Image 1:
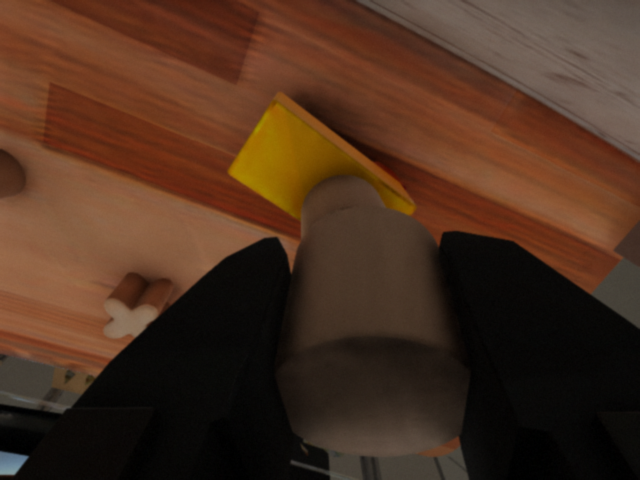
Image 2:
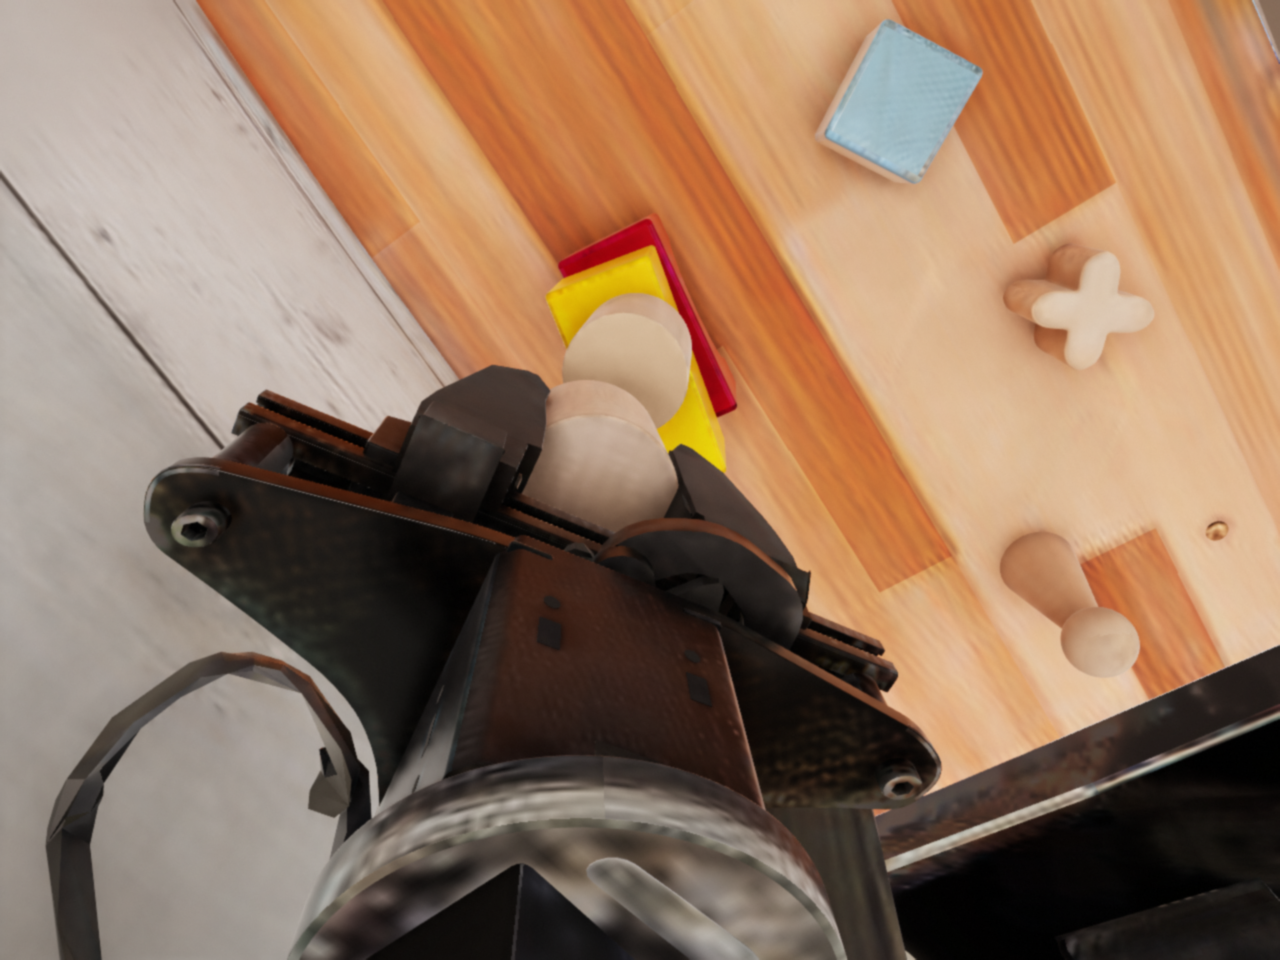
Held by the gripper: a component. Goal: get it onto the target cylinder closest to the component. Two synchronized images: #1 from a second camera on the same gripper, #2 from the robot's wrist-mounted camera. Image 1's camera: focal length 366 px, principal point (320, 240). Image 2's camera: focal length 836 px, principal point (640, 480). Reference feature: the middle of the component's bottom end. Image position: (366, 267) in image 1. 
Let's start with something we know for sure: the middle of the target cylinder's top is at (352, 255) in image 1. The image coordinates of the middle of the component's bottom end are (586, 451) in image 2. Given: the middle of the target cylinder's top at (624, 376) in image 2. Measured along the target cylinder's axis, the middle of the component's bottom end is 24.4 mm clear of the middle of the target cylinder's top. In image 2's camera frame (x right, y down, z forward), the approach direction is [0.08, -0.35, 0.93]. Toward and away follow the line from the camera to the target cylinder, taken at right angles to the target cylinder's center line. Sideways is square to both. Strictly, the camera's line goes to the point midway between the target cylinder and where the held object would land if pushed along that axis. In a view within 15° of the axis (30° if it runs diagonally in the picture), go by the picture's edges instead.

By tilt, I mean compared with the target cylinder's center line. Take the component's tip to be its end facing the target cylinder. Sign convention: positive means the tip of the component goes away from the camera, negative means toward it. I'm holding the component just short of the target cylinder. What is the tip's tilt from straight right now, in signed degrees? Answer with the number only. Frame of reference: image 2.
7
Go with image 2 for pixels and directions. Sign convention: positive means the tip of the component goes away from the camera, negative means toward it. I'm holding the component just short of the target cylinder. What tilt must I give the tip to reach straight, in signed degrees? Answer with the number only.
-7
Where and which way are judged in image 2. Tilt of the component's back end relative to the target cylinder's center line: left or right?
right
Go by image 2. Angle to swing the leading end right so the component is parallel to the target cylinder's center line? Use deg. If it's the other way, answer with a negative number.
+8
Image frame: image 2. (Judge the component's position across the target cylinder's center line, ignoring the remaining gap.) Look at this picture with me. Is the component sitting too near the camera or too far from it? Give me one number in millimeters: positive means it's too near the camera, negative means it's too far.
-11 mm
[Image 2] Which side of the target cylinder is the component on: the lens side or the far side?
the far side
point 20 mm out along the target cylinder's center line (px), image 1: (363, 297)
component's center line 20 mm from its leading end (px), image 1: (369, 346)
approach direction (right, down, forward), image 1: [-0.04, -0.45, 0.89]
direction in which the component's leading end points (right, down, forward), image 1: [0.08, -0.57, 0.82]
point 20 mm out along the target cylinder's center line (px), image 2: (614, 400)
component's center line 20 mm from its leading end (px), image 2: (590, 481)
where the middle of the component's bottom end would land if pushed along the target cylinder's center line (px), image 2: (601, 416)
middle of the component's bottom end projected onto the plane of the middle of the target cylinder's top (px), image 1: (351, 219)
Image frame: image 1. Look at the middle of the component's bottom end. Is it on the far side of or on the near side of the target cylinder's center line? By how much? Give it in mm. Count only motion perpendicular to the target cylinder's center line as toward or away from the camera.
10 mm to the near side
